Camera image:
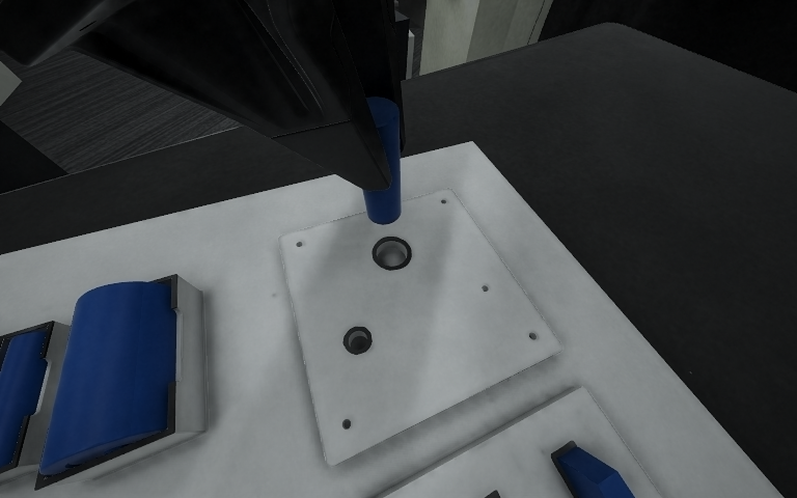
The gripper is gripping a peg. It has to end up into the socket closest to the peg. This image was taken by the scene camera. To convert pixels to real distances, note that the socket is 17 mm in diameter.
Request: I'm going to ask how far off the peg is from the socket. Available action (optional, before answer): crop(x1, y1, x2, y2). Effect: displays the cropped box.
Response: crop(300, 90, 560, 350)
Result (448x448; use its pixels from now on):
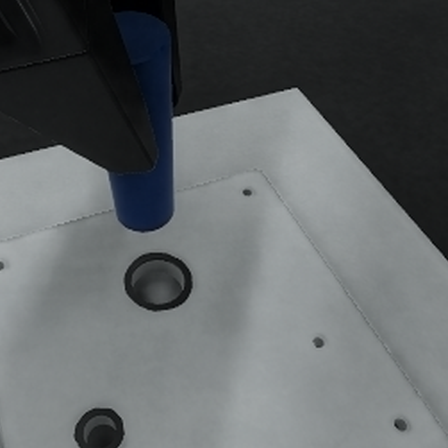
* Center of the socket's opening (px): (158, 280)
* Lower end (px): (145, 209)
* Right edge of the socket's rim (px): (184, 281)
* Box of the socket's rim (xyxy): [131, 258, 184, 303]
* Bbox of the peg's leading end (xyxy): [115, 187, 174, 233]
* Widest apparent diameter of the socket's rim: 53 px
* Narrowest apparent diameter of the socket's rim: 45 px
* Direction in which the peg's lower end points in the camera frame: [0.03, 0.51, 0.86]
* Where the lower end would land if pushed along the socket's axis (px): (145, 267)
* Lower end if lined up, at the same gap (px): (160, 224)
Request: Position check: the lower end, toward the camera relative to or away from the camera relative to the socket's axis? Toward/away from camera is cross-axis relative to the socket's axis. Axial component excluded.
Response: Away
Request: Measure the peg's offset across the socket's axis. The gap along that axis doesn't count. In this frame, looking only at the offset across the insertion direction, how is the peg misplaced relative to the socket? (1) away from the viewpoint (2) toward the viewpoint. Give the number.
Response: 1
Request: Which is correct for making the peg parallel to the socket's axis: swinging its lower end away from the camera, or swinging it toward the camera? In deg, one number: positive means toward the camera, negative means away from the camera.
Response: 2
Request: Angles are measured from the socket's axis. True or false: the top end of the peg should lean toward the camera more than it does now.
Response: False
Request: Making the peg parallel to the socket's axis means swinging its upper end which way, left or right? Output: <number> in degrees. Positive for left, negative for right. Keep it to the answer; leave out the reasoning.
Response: -4
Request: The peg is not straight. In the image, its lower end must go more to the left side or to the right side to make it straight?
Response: left
